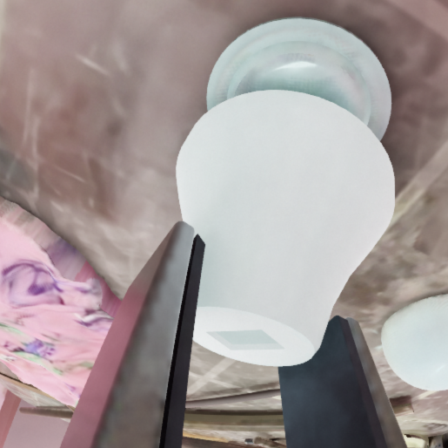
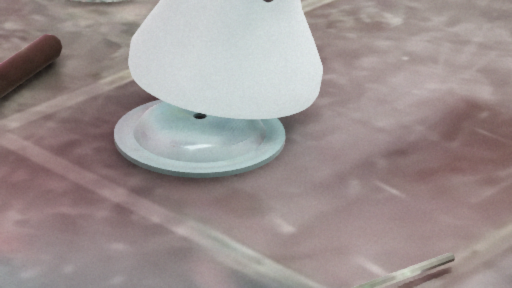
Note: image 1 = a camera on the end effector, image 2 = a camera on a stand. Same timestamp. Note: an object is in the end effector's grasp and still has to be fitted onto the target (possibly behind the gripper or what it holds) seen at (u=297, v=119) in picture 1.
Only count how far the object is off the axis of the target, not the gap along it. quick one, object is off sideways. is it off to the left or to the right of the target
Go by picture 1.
to the left
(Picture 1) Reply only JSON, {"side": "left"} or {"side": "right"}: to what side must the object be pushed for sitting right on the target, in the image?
{"side": "right"}
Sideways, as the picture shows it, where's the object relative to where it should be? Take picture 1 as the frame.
Too far left
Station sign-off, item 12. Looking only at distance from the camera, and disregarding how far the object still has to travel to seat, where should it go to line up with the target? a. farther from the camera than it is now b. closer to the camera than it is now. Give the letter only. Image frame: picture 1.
b
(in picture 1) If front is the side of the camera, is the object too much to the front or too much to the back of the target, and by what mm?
Too much to the back, 16.4 mm.
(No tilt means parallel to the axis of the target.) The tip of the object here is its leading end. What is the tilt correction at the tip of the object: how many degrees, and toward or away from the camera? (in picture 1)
5° away from the camera
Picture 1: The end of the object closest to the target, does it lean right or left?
It leans right.
